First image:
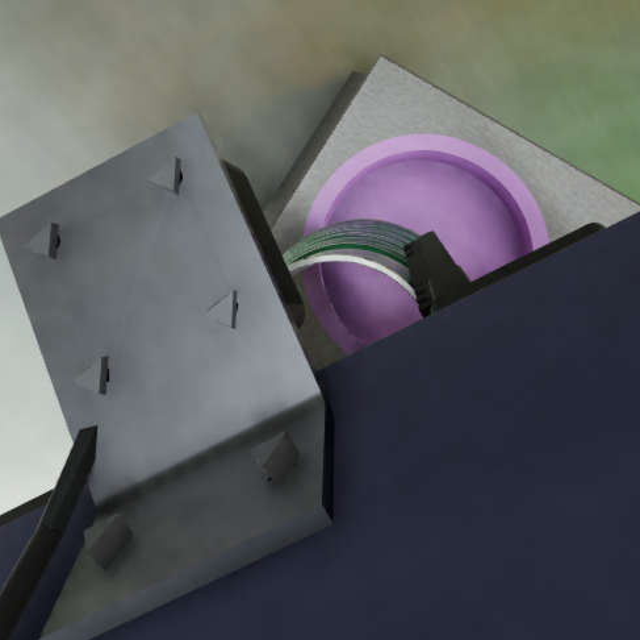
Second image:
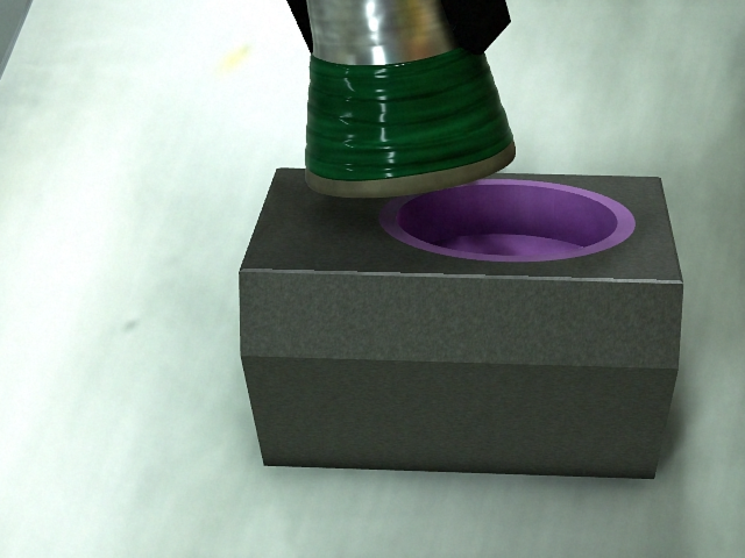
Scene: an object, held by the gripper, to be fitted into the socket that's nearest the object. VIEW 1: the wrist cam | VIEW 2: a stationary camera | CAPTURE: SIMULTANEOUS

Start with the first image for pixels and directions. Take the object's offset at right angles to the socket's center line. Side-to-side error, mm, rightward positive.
-17.1 mm
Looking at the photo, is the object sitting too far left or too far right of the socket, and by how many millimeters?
Too far left, 17.1 mm
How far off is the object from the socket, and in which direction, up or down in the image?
20.3 mm down
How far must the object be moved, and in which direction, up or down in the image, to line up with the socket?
20.3 mm up
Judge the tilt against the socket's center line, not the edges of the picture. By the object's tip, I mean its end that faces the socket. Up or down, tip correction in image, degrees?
Down 6°
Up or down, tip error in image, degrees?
Up 6°
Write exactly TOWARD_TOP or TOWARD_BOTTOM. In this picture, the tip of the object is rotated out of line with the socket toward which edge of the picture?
TOWARD_TOP
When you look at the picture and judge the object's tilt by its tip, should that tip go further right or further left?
The tip should go further left.
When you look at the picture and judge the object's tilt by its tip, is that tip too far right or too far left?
The tip is too far right.
